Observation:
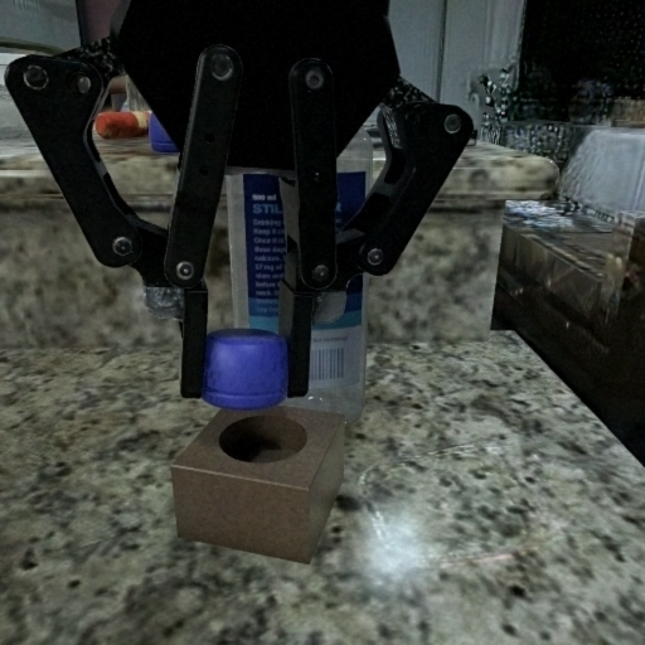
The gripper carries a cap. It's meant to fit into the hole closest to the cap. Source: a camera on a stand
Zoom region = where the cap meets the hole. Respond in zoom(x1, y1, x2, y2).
zoom(150, 300, 390, 540)
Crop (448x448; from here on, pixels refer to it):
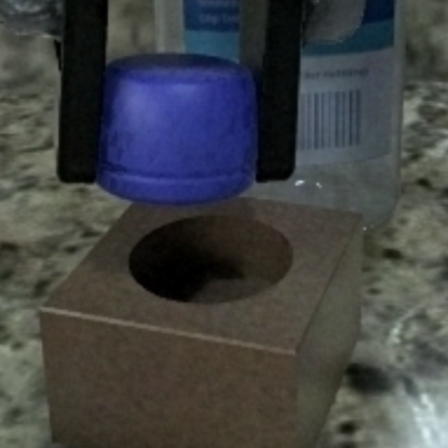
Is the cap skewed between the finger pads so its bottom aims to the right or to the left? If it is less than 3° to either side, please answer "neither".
neither
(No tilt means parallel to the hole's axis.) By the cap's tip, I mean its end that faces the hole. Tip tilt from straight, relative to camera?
10° toward the camera.
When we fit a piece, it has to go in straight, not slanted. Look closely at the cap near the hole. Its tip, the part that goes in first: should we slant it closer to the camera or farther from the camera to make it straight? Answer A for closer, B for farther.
B
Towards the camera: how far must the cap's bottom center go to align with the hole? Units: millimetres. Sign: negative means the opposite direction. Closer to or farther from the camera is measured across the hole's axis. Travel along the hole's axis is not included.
-3
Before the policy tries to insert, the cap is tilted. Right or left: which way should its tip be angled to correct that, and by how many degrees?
Right, 5 degrees
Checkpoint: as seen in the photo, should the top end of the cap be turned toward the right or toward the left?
left
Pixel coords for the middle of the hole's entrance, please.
[211, 256]
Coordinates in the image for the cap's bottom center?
[174, 183]
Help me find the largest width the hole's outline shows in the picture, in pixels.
165 px
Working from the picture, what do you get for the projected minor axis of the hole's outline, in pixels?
88 px
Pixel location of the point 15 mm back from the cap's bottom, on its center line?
[177, 105]
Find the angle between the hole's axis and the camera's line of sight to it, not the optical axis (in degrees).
58°
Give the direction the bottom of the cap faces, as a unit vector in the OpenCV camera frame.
[-0.07, 0.98, 0.19]
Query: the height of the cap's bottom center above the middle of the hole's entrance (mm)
18 mm
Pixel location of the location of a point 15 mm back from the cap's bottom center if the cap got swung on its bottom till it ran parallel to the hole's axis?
[170, 110]
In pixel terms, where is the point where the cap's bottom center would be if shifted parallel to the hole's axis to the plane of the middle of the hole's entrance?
[178, 268]
